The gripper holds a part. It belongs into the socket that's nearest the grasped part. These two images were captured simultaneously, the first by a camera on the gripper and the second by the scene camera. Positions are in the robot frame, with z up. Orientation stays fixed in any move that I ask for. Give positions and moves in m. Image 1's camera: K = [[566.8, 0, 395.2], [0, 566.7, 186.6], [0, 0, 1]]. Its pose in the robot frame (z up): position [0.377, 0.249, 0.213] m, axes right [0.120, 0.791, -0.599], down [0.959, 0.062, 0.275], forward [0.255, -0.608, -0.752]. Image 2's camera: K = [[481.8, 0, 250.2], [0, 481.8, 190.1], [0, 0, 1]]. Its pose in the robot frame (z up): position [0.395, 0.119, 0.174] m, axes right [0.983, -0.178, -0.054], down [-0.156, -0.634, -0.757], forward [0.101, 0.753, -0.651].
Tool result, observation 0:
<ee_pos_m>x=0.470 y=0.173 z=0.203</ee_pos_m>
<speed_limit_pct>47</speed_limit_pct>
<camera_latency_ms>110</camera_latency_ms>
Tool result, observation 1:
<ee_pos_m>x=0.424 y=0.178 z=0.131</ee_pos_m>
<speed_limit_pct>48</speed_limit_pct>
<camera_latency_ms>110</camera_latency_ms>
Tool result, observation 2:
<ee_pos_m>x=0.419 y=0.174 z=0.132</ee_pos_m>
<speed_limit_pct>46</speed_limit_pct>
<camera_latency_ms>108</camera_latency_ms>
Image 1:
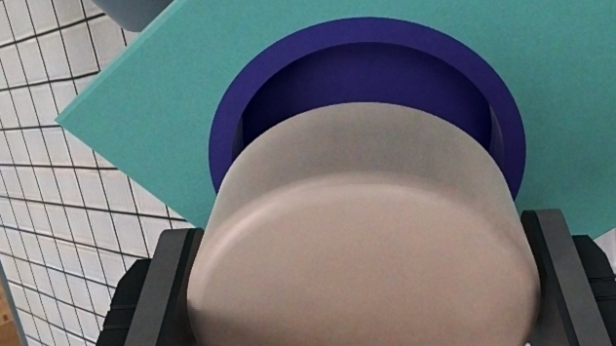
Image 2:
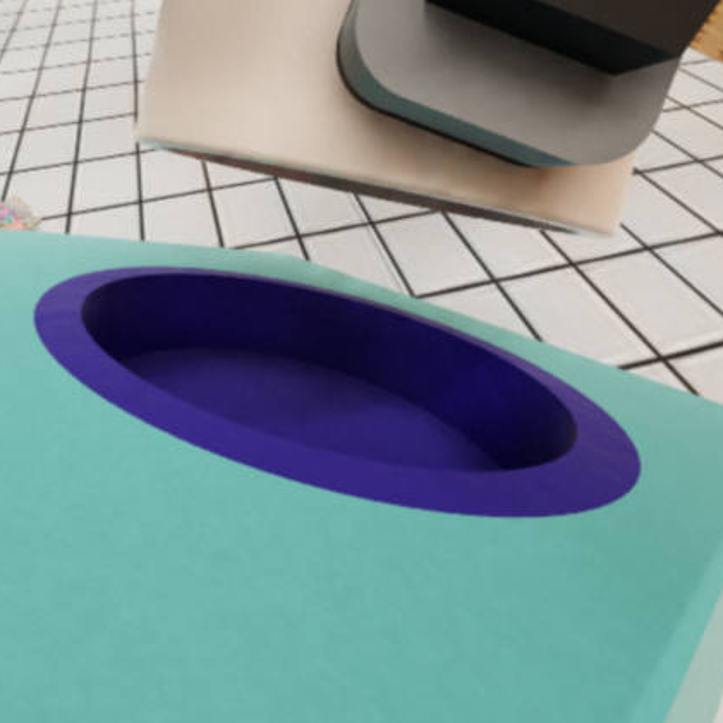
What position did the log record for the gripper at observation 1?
x=0.424 y=0.178 z=0.131

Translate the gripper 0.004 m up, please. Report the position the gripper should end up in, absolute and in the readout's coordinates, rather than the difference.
x=0.419 y=0.174 z=0.136
